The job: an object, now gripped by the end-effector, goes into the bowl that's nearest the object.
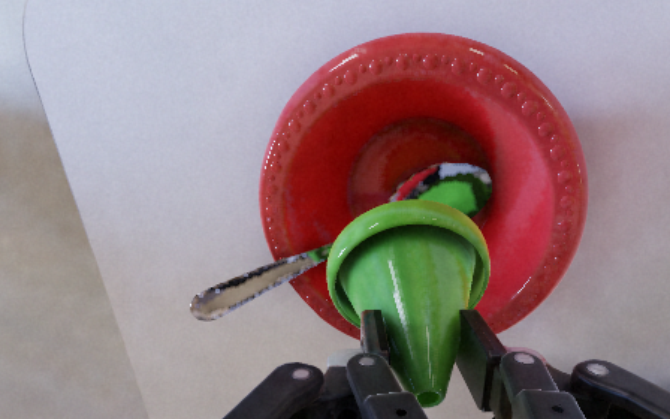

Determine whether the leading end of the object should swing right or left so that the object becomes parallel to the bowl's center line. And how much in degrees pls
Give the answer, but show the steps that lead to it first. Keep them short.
Leading end at (406, 267)
50 mm back along its center line: (421, 354)
If it were straight, that would be at (390, 332)
The difference has a component of 36.5 px right
At about 2.8 px/mm, that's 36.5 / 2.8 = 13.0 mm
Its rear end leans asin(13.0 / 50) = 15° that way, so its leading end points left
=> Right, 15°

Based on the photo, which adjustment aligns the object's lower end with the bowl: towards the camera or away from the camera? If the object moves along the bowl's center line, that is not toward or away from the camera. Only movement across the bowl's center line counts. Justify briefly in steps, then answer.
Leading end at (406, 267), bowl at (409, 229)
Gap along the axis ≈ 17.6 mm
Pushed straight in, it lands at (410, 250)
Its miss has a component of 20.4 px away from the camera
Scale that way ≈ 1.98 px/mm
Offset = 20.4 / 1.98 = 10.3 mm
=> Towards

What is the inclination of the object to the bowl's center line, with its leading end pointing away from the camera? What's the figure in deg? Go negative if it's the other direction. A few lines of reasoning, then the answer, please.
Leading end at (406, 267)
50 mm back along its center line: (421, 354)
If it were straight, that would be at (390, 332)
The difference has a component of 17.6 px away from the camera
At about 2.21 px/mm, that's 17.6 / 2.21 = 8.0 mm
Its rear end leans asin(8.0 / 50) = 9° that way, so its leading end points towards the camera
=> -9

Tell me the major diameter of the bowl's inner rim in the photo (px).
294 px

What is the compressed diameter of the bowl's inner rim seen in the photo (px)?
281 px

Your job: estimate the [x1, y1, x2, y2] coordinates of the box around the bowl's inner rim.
[272, 62, 566, 345]

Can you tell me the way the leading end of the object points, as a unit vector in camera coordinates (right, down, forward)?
[-0.02, -0.72, 0.69]

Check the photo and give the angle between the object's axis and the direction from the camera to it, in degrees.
40°

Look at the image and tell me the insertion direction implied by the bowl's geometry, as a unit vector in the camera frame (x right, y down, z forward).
[0.21, -0.55, 0.80]
